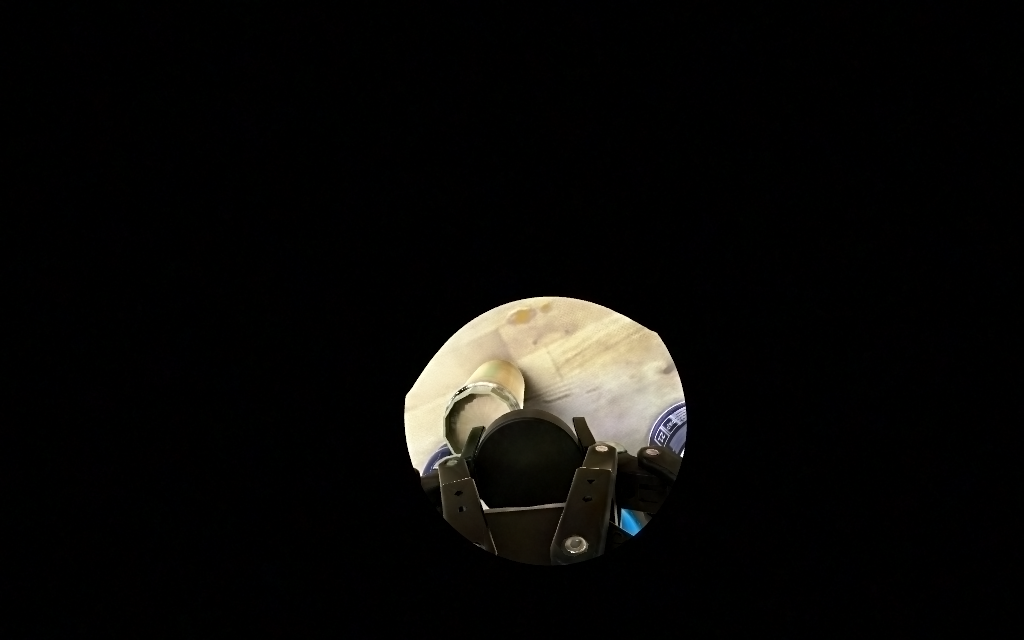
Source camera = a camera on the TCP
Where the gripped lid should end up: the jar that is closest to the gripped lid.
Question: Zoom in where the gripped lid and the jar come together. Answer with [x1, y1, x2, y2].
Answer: [360, 280, 640, 560]
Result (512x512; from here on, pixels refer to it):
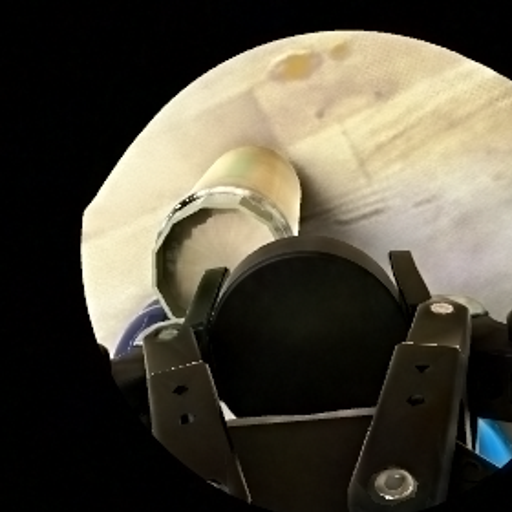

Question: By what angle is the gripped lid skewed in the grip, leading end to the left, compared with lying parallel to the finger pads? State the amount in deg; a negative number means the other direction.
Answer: -1

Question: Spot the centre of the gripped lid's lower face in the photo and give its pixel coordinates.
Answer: (309, 327)

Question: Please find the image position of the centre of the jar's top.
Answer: (219, 271)

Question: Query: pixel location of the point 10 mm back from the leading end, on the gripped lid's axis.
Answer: (308, 346)

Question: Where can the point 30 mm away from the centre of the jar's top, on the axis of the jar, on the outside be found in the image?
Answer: (200, 315)

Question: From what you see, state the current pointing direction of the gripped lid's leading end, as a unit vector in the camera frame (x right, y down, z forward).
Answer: [0.07, -0.06, 1.00]

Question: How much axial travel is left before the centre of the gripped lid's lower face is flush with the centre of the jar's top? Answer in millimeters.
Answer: 26.6 mm

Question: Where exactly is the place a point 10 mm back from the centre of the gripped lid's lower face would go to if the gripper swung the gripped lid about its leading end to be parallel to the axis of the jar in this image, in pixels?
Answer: (309, 346)

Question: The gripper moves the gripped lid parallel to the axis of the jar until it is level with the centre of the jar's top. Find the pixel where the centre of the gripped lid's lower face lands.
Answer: (310, 285)
